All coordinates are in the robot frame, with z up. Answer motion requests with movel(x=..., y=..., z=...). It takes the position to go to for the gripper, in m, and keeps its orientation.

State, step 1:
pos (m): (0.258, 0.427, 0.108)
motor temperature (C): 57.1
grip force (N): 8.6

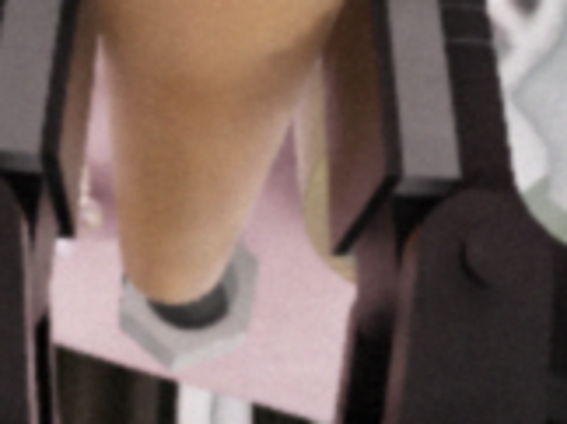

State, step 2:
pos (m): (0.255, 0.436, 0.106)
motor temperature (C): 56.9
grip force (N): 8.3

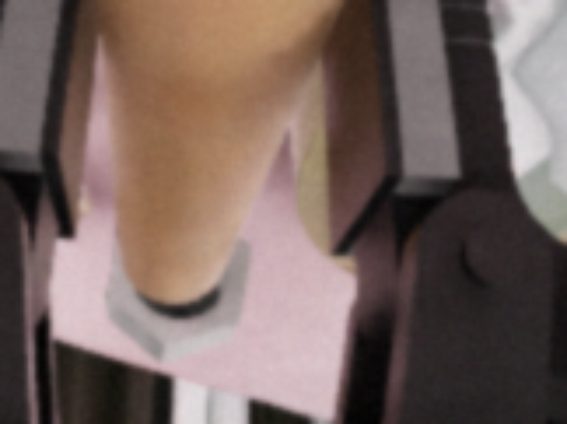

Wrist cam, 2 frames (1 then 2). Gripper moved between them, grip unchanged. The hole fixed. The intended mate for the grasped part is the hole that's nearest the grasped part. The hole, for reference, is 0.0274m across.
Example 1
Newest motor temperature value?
56.9 C
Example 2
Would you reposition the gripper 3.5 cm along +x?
movel(x=0.290, y=0.436, z=0.106)
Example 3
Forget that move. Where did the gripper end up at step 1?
(0.258, 0.427, 0.108)
